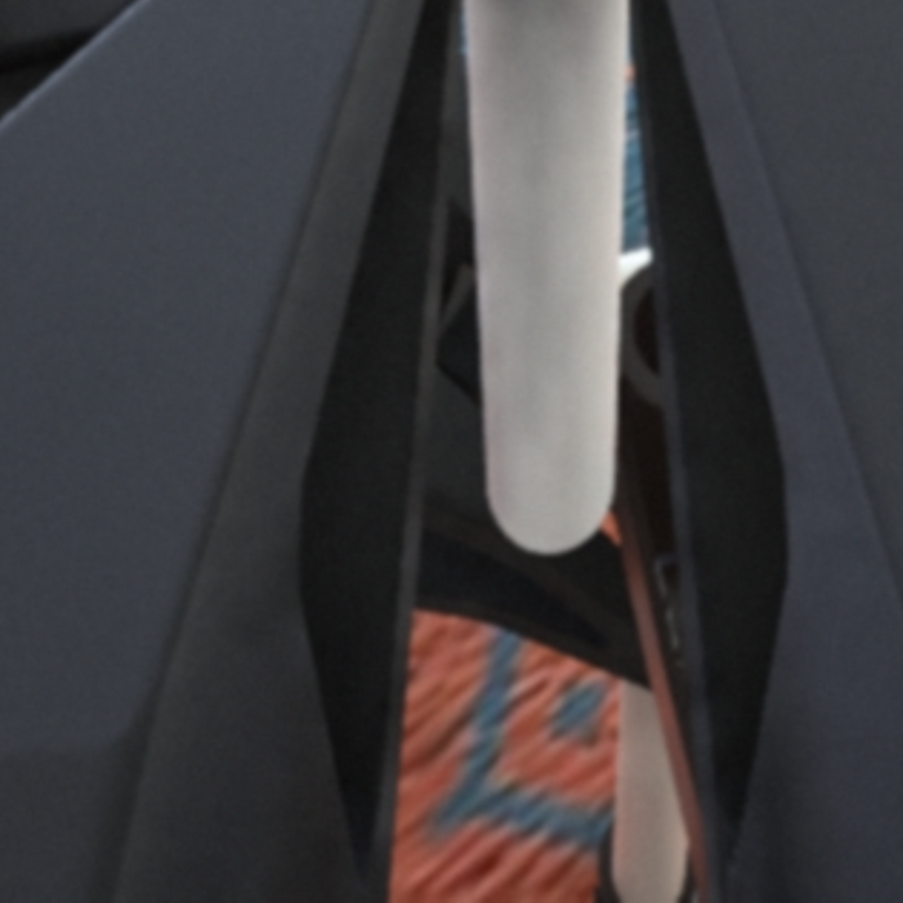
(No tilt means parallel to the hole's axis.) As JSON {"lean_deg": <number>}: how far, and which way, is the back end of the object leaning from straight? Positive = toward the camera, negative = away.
{"lean_deg": -2}
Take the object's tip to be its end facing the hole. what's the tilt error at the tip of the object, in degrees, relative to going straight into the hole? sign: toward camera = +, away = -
+2°
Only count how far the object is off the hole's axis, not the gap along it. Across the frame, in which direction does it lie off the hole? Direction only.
left
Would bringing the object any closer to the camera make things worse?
Yes
